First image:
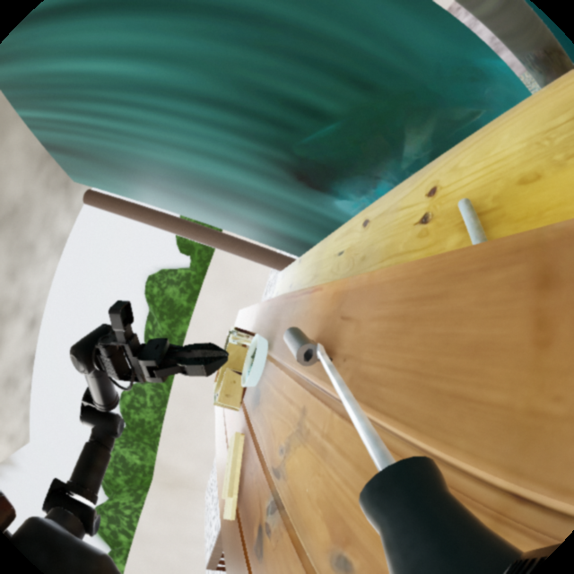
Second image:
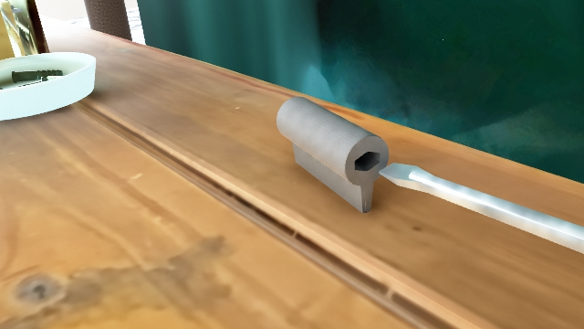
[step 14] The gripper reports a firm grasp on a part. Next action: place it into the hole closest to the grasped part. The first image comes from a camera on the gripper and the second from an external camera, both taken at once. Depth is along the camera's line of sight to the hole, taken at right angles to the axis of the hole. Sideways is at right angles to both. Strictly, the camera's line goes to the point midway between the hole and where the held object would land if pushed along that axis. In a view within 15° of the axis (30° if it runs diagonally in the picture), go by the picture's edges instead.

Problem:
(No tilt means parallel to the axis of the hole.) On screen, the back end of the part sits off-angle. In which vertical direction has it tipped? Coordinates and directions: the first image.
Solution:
Up

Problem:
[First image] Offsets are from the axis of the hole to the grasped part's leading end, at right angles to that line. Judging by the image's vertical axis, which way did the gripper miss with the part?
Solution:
Up

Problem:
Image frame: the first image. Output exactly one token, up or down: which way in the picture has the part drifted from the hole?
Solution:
up

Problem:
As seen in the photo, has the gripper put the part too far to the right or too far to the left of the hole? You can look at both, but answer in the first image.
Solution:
It has put it too far to the right.

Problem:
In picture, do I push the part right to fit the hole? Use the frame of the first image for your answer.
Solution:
No

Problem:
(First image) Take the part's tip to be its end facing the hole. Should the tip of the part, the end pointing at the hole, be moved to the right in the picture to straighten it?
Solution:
No

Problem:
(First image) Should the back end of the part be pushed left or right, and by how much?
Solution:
Right, 9°

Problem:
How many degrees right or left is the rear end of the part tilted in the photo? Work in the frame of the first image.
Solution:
9° left.
